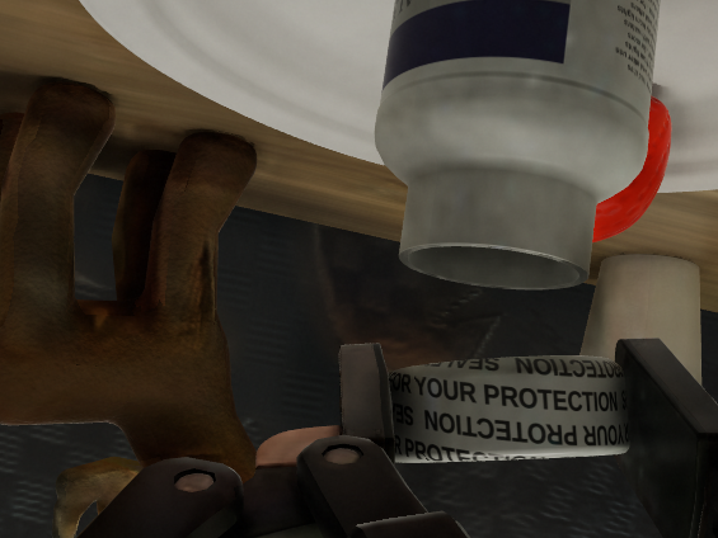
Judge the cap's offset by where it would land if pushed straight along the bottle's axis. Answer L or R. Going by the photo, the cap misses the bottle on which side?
R

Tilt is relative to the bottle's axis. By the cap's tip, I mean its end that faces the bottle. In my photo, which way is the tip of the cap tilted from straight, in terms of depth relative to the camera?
Toward the camera

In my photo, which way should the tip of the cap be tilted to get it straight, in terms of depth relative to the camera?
Away from the camera

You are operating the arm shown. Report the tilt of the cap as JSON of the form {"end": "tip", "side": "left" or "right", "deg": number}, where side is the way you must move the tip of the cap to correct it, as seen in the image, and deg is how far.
{"end": "tip", "side": "right", "deg": 11}
